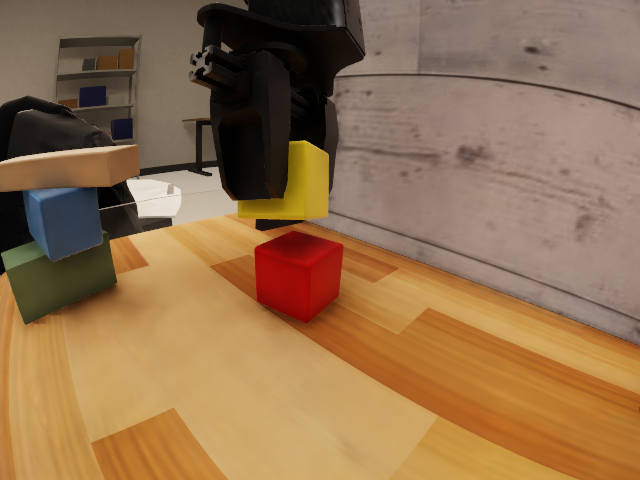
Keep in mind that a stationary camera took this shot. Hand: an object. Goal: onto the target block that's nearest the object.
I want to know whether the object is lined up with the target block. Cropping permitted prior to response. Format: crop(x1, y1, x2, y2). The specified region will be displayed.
crop(170, 130, 380, 340)
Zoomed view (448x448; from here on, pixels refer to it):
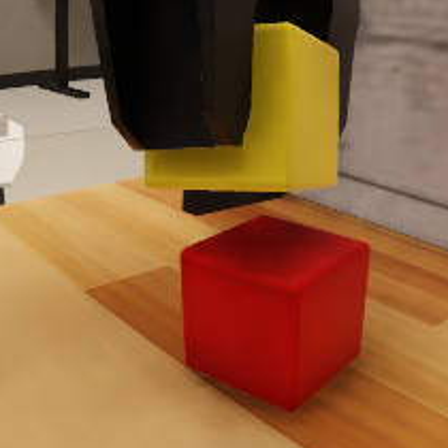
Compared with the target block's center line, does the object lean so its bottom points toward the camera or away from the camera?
Toward
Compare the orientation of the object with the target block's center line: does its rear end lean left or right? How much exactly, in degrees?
Left, 1.7°
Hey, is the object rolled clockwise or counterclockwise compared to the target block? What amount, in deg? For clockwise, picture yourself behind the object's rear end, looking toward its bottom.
Counterclockwise, 12.8°
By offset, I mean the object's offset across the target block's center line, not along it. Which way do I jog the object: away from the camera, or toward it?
away
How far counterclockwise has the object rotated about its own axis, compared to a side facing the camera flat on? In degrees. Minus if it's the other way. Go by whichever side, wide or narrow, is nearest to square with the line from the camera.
-24.6
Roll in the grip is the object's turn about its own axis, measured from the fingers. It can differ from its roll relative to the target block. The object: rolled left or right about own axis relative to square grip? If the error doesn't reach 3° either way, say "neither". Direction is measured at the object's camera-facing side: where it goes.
Right
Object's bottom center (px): (245, 187)
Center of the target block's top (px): (278, 244)
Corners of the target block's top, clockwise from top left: (176, 247), (263, 211), (373, 241), (298, 288)
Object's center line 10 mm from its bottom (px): (246, 137)
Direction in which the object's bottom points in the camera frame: [-0.01, 0.99, 0.11]
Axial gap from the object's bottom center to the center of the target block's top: 13 mm
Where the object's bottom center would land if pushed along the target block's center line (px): (244, 247)
